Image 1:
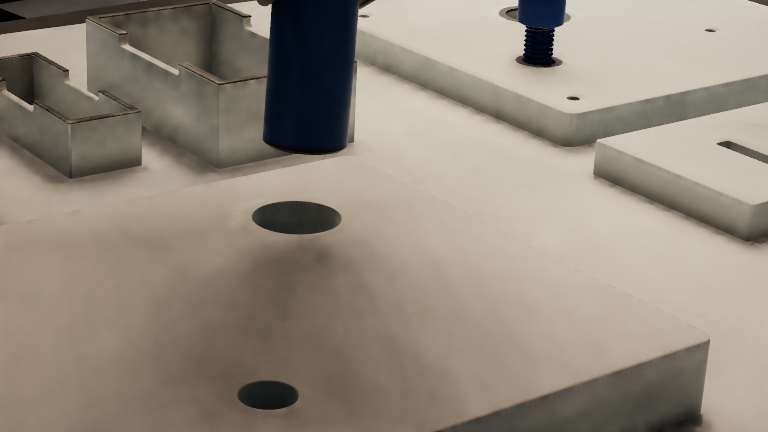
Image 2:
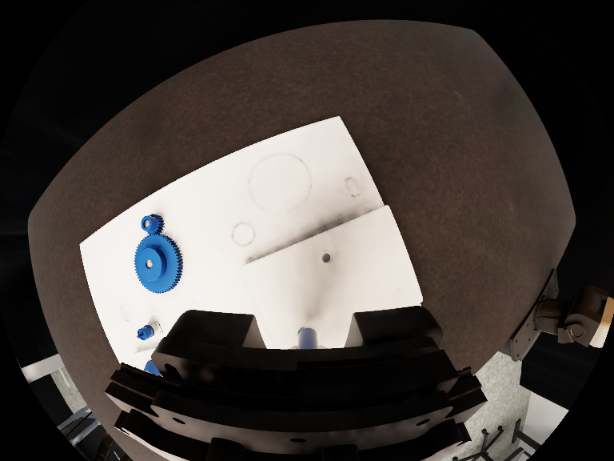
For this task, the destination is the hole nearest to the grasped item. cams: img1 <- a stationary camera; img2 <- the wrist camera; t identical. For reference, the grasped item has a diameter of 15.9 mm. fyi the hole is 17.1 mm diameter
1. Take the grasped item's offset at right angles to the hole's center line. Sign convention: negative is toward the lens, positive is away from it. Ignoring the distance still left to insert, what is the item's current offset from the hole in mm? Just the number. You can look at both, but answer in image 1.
-5

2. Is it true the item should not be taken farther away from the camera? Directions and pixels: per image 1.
No

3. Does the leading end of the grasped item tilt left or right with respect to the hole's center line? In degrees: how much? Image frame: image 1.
3° left

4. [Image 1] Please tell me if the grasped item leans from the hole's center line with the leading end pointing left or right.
Left

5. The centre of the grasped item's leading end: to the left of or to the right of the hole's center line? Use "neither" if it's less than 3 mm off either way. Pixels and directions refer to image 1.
neither

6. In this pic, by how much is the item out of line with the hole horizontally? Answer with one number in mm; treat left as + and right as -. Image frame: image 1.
-1 mm

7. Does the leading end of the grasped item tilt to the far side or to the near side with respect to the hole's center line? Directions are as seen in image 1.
Near side

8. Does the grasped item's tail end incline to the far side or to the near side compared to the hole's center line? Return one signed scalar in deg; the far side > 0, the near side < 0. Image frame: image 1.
5
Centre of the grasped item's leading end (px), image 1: [304, 144]
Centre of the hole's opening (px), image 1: [296, 216]
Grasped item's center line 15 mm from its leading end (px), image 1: [310, 65]
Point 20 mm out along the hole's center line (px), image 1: [299, 118]
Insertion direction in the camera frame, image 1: [-0.04, 0.93, 0.37]
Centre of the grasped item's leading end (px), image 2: [308, 336]
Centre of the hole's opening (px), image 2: [306, 334]
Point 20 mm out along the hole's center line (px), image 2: [308, 343]
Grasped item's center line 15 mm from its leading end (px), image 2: [308, 344]
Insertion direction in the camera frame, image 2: [-0.06, 0.09, 0.99]
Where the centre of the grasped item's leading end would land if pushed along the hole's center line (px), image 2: [306, 329]
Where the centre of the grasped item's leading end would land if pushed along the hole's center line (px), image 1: [302, 226]

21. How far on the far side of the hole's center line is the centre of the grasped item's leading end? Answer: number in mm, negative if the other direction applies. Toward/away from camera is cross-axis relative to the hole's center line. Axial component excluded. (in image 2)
-5

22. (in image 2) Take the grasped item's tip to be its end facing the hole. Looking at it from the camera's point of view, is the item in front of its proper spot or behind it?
front
